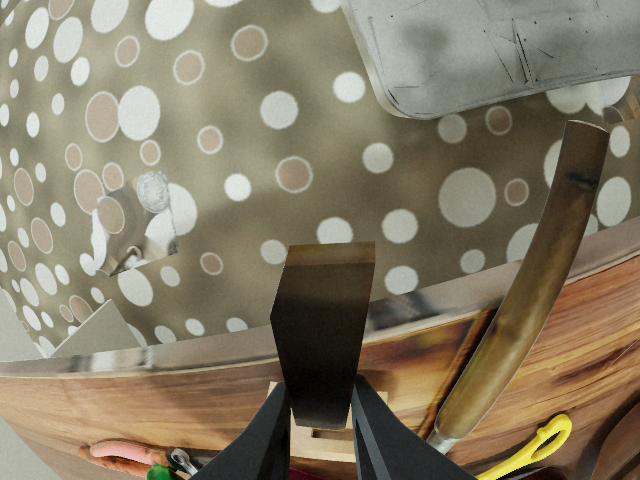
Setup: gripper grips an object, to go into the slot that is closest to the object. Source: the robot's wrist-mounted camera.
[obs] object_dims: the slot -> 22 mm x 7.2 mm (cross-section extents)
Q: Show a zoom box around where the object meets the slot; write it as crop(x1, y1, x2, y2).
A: crop(240, 320, 400, 480)
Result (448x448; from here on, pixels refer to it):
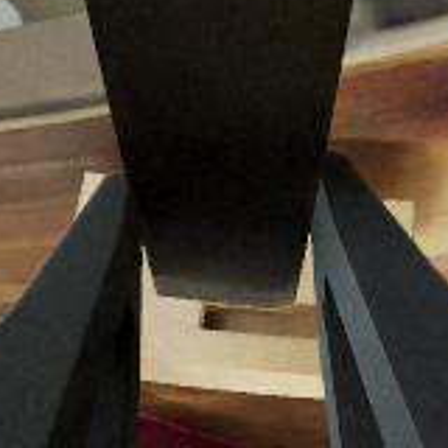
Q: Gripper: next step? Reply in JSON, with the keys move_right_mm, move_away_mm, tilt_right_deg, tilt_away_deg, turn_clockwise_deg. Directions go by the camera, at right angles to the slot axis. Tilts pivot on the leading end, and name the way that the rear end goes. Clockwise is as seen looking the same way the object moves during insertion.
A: {"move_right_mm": 5.1, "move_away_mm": 5.2, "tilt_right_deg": -1, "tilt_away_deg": 0, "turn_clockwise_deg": 1}
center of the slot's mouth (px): (258,317)
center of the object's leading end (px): (227,286)
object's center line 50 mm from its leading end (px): (225,140)
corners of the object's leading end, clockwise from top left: (162,261), (296,274), (293,310), (156,297)
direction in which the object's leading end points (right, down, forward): [0.01, 0.77, 0.64]
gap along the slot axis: 34 mm
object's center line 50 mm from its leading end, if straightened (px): (214,137)
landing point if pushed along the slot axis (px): (232,344)
